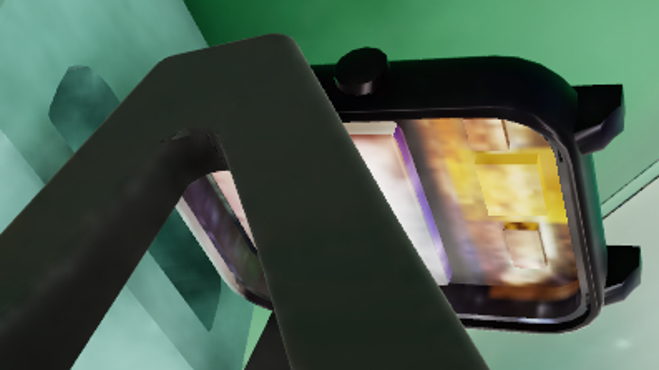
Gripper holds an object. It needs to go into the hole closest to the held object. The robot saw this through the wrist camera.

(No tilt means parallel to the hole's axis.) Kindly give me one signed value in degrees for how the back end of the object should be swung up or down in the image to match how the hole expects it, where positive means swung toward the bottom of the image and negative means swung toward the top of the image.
-9°
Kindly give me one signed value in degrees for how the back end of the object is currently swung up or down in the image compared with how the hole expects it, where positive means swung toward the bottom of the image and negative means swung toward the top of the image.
+9°
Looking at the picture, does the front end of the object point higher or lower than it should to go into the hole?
higher
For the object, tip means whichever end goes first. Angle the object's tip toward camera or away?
toward
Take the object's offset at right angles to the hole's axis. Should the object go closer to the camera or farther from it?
Closer
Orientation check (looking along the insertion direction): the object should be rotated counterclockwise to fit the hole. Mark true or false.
False
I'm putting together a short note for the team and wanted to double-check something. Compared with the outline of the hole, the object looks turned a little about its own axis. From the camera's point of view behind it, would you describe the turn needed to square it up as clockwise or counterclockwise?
Clockwise
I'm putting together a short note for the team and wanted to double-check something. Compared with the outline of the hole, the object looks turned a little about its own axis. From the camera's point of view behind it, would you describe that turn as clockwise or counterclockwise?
Counterclockwise
